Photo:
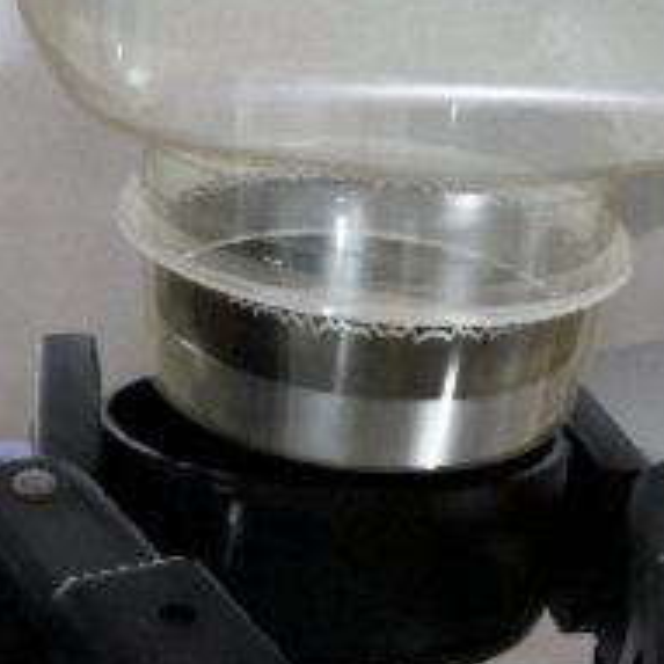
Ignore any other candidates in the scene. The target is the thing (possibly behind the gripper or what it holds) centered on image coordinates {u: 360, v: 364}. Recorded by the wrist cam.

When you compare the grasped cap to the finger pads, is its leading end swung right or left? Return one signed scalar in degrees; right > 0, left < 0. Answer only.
0

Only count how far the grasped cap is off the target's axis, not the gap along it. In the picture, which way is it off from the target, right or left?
left

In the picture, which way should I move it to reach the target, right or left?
right

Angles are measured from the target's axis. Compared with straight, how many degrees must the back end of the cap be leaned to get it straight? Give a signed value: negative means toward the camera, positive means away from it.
+11°

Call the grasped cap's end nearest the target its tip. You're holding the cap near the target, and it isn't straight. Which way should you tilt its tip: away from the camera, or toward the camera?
toward
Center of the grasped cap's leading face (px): [332, 415]
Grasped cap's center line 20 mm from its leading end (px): [317, 577]
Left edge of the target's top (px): [145, 340]
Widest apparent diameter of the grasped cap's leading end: 476 px
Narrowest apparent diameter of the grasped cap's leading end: 134 px
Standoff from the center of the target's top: 6.7 mm
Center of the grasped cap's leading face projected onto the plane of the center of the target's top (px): [338, 361]
